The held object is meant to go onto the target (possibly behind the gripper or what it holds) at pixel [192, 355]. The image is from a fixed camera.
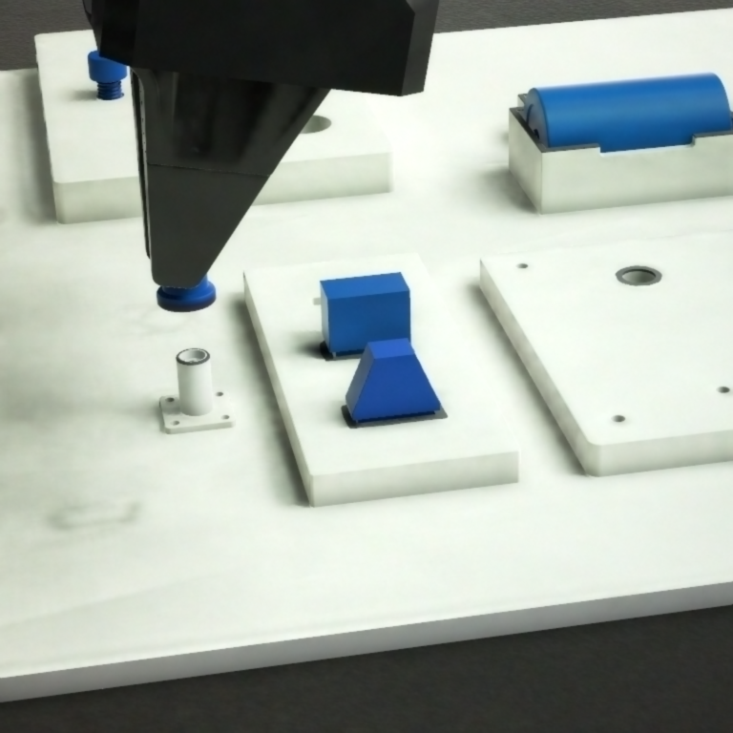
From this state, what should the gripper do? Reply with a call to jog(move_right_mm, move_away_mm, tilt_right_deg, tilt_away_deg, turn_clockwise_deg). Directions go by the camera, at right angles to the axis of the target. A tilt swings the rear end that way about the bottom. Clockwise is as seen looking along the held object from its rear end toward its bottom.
jog(0.4, 0.6, 1, -3, 0)
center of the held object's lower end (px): (186, 301)
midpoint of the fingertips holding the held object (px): (176, 275)
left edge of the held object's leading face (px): (157, 304)
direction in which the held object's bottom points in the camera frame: [0.05, 0.91, 0.41]
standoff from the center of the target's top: 15 mm
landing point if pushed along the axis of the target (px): (191, 356)
